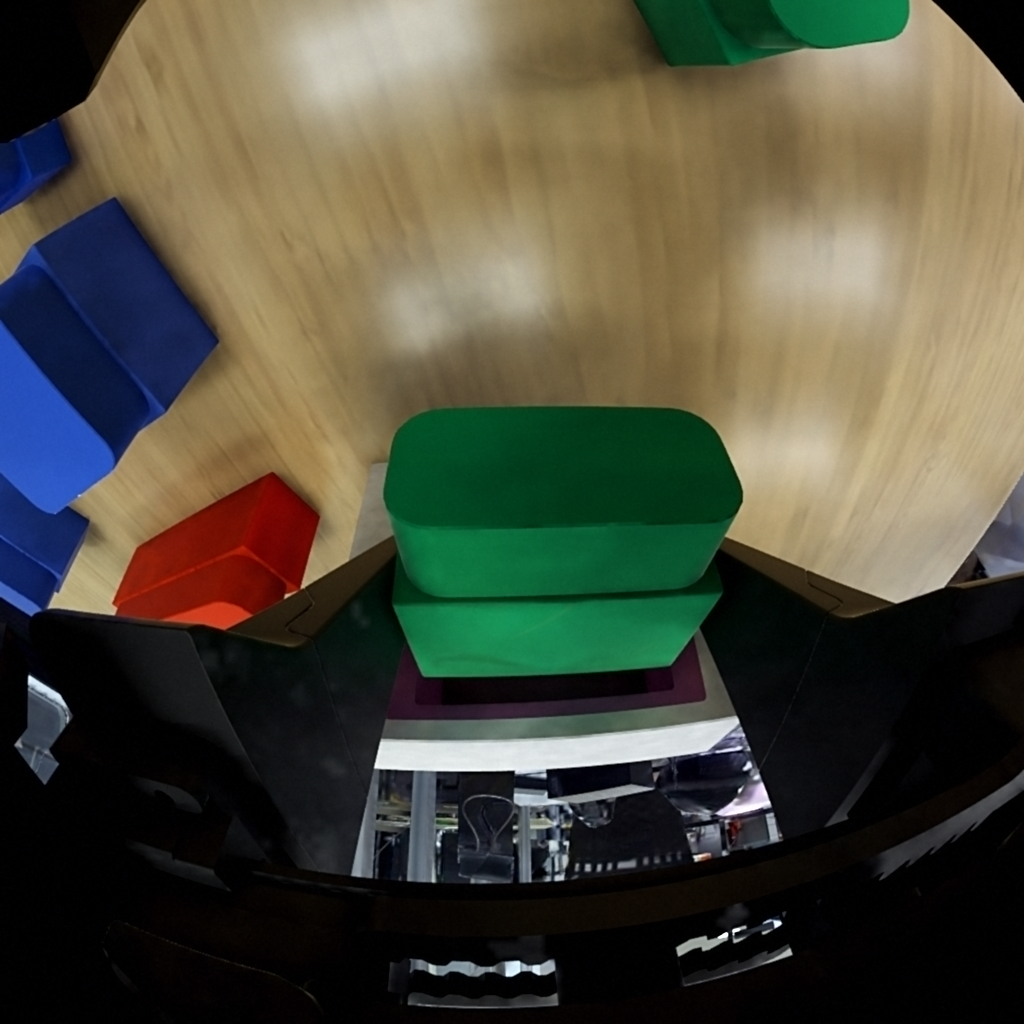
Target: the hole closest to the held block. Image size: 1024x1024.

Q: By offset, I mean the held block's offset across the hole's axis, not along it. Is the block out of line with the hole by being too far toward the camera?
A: No

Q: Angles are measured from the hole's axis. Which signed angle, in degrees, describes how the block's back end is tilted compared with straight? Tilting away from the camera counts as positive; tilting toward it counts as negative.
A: -2°

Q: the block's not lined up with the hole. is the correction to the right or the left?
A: to the left

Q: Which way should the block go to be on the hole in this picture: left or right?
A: left

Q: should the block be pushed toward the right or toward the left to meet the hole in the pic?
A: toward the left

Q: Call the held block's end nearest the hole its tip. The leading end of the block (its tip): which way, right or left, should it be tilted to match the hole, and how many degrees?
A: Right, 5°
